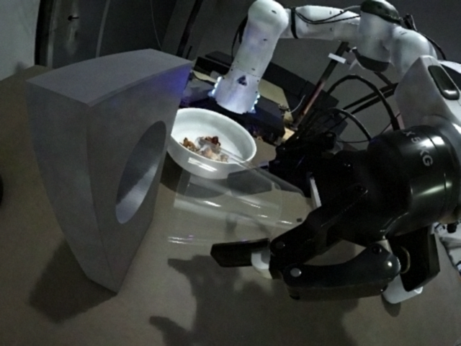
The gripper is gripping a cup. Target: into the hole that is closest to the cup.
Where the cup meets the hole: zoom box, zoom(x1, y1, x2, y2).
zoom(70, 40, 350, 320)
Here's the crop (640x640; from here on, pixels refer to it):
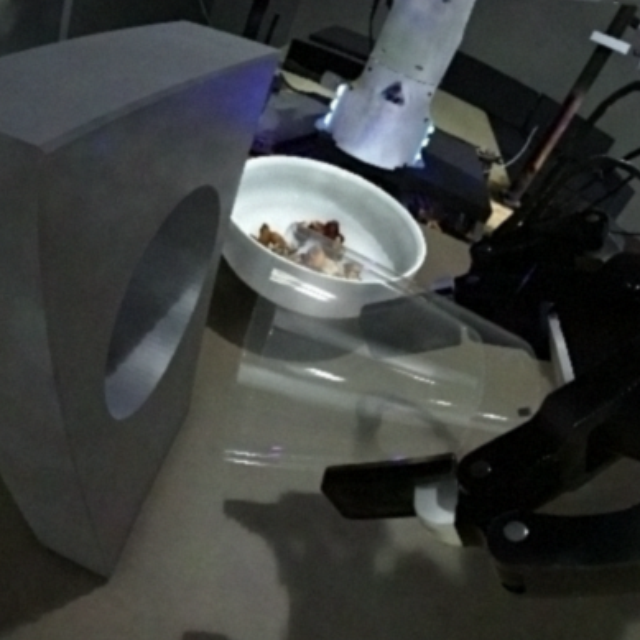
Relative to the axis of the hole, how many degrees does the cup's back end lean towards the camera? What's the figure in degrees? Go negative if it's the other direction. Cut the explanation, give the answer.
1
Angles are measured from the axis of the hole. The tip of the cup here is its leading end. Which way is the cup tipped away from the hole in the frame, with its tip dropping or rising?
dropping
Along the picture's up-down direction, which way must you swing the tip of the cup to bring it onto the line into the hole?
Upward
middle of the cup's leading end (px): (257, 340)
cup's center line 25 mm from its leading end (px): (335, 363)
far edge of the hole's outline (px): (191, 314)
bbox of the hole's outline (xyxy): [104, 185, 219, 418]
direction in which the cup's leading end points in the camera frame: [-0.95, -0.29, -0.12]
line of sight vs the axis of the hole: 74°
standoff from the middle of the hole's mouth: 30.9 mm
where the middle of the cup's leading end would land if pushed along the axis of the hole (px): (168, 302)
